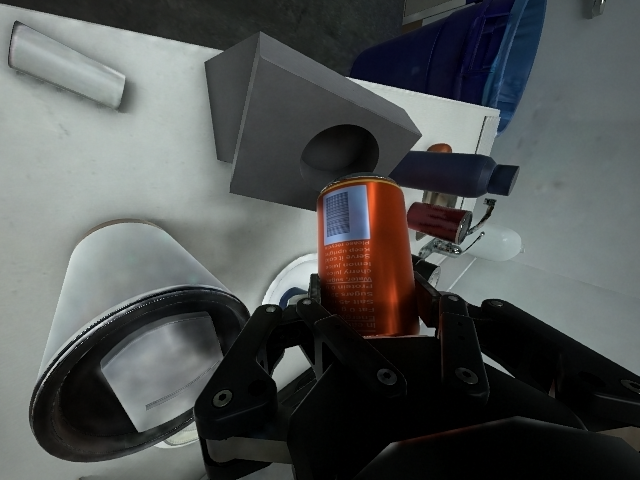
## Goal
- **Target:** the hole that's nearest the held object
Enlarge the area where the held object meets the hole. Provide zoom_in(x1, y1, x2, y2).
zoom_in(280, 50, 610, 380)
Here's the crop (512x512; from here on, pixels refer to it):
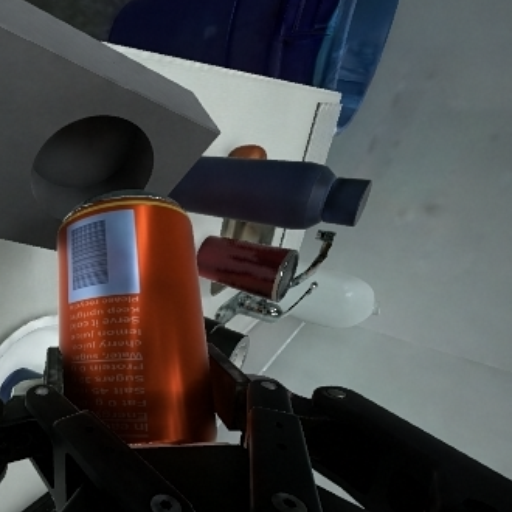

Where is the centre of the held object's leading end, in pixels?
(121, 216)

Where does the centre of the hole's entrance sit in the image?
(92, 176)

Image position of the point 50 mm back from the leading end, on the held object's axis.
(126, 312)

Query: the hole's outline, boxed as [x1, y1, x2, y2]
[30, 115, 153, 222]

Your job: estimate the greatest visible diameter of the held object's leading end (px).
110 px

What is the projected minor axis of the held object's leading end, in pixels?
50 px

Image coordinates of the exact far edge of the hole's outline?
(106, 218)

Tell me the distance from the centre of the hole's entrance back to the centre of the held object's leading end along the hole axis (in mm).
29 mm

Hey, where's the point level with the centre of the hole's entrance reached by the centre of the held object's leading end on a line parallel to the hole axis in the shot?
(108, 180)

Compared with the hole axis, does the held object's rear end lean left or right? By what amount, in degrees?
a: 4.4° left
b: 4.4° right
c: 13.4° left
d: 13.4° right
c

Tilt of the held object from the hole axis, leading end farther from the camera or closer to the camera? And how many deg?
Closer, 16.6°

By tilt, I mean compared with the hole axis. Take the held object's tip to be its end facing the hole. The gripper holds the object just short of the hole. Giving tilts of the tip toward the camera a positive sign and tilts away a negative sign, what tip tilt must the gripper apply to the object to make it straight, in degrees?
-16.6°

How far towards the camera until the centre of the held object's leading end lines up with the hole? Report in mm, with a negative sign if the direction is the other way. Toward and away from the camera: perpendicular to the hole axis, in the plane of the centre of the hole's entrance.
7

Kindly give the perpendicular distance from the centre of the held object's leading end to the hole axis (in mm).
10 mm
